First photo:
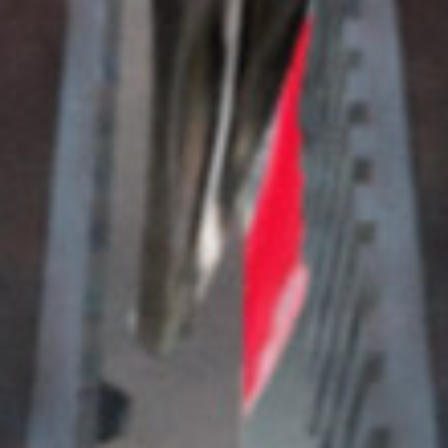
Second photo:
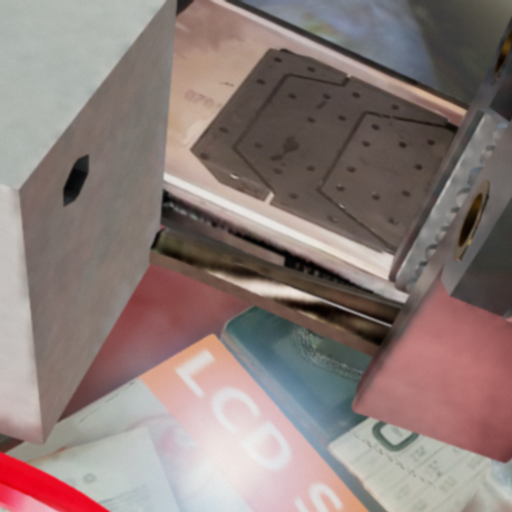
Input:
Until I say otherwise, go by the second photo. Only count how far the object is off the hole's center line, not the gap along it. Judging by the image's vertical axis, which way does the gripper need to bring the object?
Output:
Up
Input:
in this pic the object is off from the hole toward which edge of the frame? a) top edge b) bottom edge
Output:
b
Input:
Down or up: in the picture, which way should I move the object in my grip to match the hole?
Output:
up
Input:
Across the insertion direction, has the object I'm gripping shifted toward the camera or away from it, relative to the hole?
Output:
It has shifted toward the camera.
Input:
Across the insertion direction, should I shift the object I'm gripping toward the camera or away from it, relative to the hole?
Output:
I should shift it away from the camera.
